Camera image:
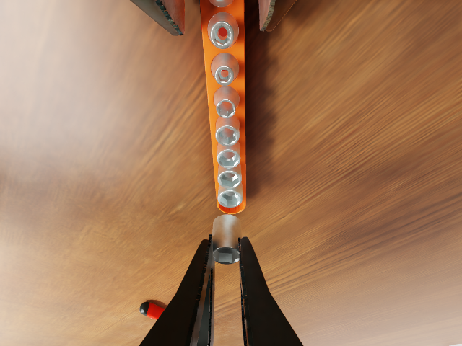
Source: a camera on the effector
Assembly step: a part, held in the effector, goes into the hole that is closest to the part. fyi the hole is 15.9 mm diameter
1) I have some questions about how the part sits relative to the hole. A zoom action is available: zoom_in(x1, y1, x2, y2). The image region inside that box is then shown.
zoom_in(170, 160, 290, 280)
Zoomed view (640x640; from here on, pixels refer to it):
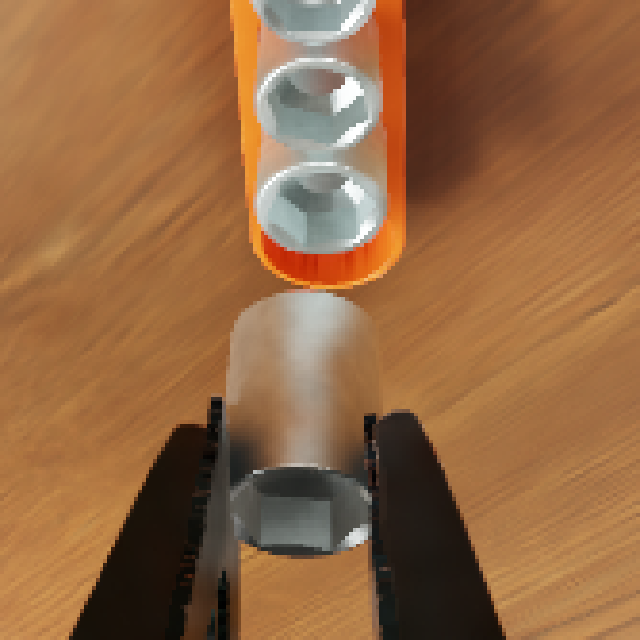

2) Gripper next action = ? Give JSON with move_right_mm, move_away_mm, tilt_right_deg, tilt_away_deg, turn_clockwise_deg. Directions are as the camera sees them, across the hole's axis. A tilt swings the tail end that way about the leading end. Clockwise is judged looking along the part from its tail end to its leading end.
{"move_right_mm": 2.4, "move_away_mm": 4.7, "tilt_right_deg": 0, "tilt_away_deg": 2, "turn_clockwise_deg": 0}

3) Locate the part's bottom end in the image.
[305, 338]

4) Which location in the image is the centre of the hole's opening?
[328, 241]

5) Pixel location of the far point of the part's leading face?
[305, 385]

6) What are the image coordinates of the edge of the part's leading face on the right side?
[380, 339]

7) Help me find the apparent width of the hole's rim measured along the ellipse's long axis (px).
132 px

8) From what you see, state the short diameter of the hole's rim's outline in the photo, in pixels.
90 px

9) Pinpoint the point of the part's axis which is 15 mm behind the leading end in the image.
[301, 462]

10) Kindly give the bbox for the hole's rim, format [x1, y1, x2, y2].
[263, 194, 394, 284]

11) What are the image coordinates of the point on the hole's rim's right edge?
[395, 242]

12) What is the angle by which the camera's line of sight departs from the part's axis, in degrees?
50 deg

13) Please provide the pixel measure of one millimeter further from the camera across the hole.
5.7

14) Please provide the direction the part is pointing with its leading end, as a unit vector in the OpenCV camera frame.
[0.01, -0.61, 0.79]

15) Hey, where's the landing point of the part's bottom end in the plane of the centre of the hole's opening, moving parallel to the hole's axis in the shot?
[309, 214]

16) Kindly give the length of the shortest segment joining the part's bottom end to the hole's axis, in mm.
5.3 mm
